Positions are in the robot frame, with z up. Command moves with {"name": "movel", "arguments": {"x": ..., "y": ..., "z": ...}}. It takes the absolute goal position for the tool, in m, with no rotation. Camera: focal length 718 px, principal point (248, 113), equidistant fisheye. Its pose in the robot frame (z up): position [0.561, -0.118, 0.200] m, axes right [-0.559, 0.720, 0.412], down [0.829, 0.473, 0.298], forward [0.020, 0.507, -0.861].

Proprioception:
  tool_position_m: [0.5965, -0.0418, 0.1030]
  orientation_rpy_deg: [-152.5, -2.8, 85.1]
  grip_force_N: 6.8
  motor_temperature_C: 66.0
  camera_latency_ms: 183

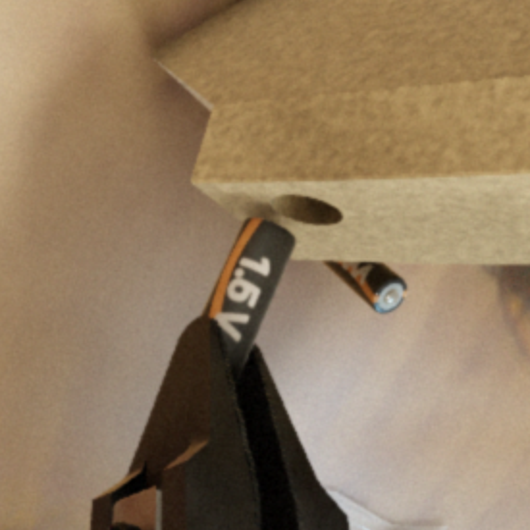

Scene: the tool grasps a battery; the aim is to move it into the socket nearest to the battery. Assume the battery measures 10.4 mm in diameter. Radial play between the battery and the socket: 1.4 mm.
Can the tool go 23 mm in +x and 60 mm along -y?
{"name": "movel", "arguments": {"x": 0.6195, "y": -0.1018, "z": 0.1030}}

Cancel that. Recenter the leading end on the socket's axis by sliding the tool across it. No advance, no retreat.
{"name": "movel", "arguments": {"x": 0.5924, "y": -0.0412, "z": 0.1093}}
